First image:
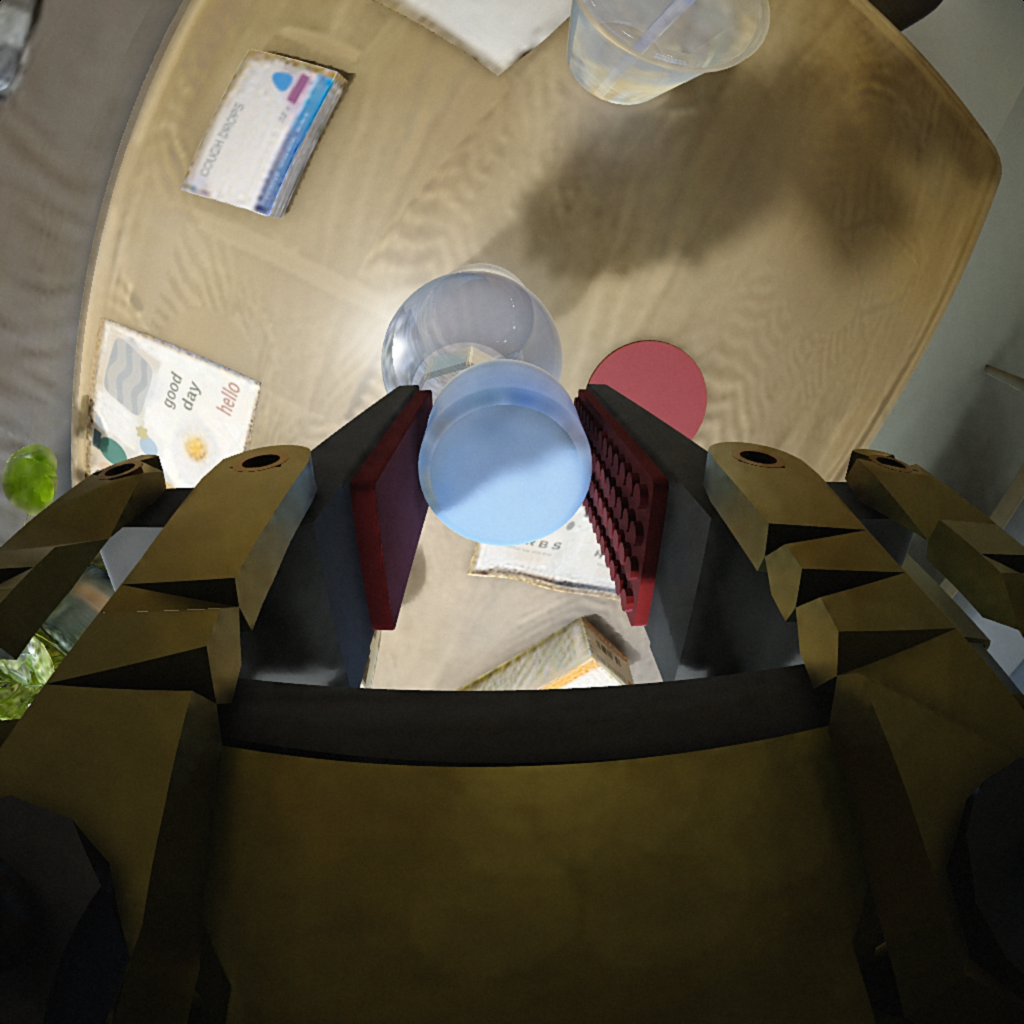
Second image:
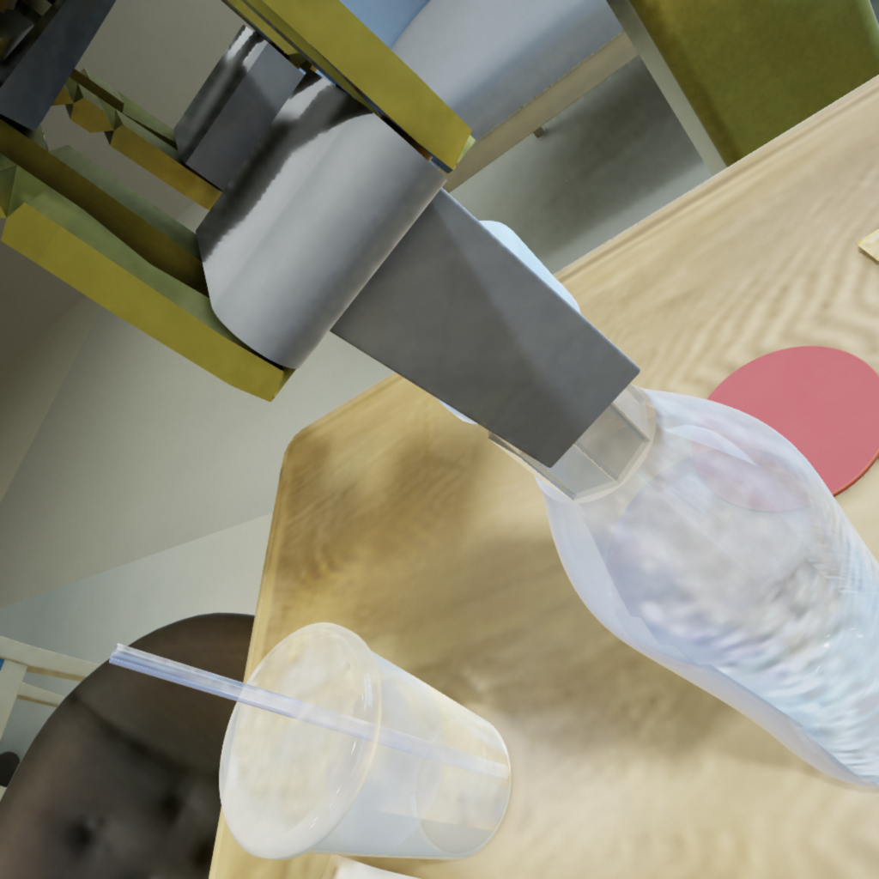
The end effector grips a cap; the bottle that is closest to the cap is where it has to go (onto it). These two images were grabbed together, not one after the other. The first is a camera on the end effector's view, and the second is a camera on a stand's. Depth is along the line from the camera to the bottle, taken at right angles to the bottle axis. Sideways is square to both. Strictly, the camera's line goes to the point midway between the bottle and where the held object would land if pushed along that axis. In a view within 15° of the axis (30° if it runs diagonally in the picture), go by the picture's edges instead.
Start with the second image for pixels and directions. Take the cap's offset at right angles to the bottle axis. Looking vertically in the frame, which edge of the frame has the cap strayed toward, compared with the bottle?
The top edge
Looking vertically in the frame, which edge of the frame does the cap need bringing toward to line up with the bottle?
The bottom edge
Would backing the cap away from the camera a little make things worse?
Yes
